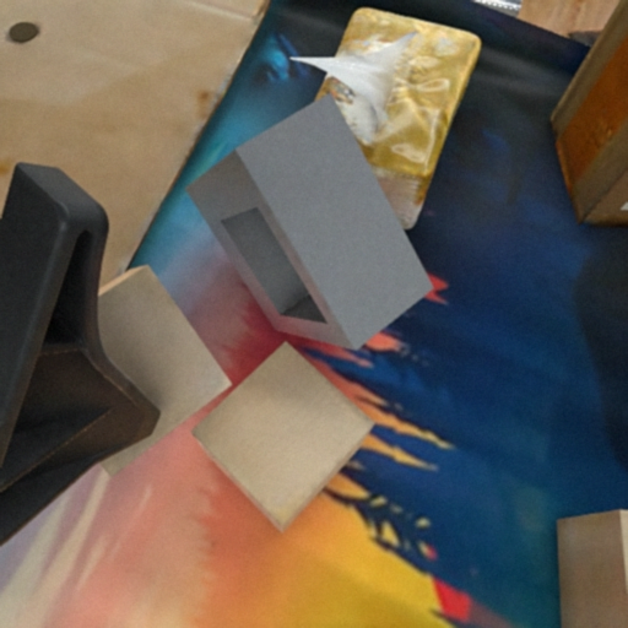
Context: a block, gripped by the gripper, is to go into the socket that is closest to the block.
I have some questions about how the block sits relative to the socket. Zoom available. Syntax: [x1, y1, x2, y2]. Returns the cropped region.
[90, 150, 390, 450]
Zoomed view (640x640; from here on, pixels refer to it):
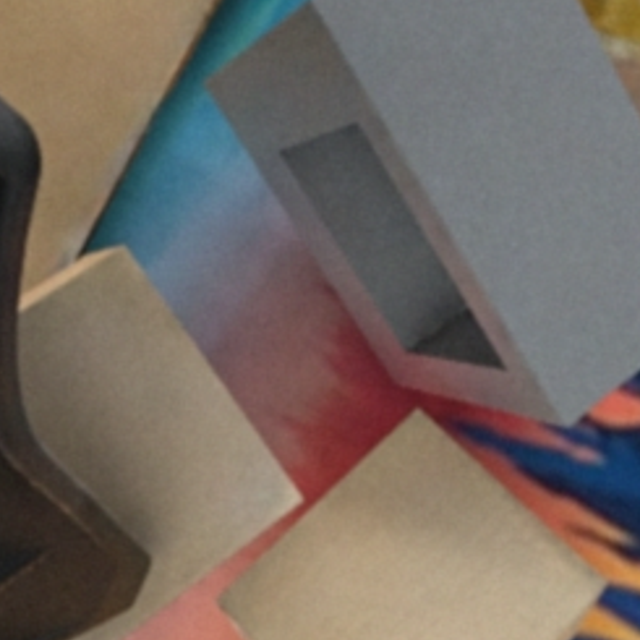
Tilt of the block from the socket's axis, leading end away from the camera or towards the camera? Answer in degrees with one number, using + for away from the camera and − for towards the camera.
1
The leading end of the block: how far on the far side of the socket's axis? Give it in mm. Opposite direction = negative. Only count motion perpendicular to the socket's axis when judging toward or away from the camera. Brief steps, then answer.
Leading end at (187, 367), socket at (384, 253)
Gap along the axis ≈ 50.7 mm
Pushed straight in, it lands at (380, 235)
Its miss has a component of 6.5 px towards the camera
Scale that way ≈ 1.3 px/mm
Offset = 6.5 / 1.3 = 5.0 mm
So: -5.0
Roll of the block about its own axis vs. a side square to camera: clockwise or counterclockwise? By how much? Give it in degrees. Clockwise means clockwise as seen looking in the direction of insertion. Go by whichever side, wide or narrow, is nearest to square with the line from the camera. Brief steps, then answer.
Across its leading end, its midline runs from (104, 249) to (266, 477)
Square to the camera, that would run from (102, 251) to (270, 479)
So it's rolled about 9° clockwise
So: Clockwise, 9°
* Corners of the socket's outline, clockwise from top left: (278, 151), (357, 121), (508, 371), (405, 352)
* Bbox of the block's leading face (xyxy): [88, 244, 305, 500]
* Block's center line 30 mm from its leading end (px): (62, 454)
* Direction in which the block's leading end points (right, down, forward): [0.75, -0.58, 0.32]
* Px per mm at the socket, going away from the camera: 1.3
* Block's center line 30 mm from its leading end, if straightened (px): (61, 453)
